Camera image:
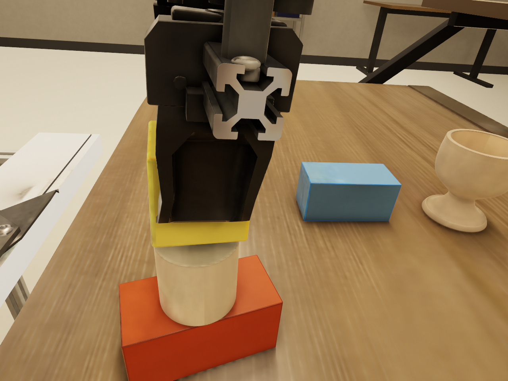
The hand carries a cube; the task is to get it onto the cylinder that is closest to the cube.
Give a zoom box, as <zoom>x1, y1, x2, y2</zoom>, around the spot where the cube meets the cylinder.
<zoom>130, 140, 270, 280</zoom>
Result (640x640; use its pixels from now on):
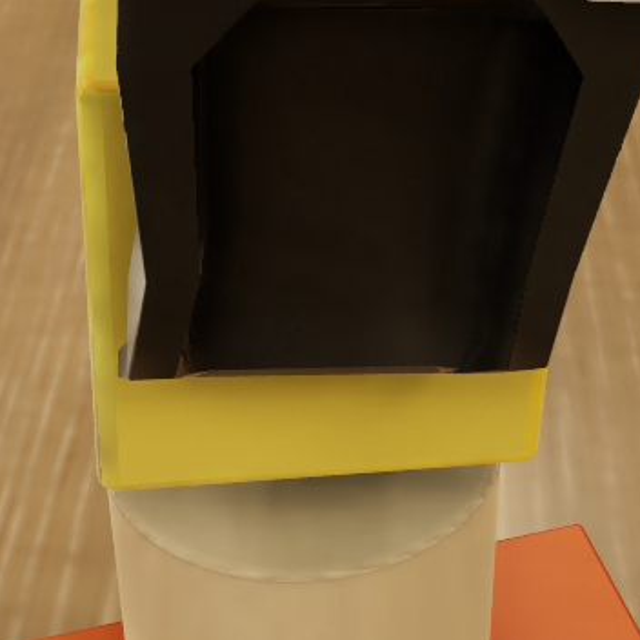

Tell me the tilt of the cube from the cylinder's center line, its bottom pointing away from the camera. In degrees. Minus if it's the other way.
-1

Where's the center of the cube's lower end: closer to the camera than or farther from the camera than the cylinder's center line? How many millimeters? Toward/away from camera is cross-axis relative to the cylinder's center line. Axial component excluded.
farther, 0.7 mm

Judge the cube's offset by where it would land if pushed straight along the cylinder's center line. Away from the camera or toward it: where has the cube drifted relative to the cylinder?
Away from it

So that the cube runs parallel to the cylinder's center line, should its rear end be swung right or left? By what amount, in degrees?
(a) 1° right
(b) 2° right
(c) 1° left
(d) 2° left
d

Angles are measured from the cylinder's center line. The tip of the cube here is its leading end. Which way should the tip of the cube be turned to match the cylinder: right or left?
Right

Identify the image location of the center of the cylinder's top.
(306,436)

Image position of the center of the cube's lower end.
(306,353)

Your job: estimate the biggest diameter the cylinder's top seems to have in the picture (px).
396 px

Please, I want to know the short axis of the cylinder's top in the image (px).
251 px

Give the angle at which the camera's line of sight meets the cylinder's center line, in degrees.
50°

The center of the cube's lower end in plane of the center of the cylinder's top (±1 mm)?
no

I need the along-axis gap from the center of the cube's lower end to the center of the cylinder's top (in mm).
7.5 mm

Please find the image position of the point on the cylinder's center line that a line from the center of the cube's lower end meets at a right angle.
(304,358)

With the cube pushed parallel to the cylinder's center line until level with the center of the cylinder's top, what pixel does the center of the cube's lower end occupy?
(307,431)

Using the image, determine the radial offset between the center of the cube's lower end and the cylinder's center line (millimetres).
0.7 mm
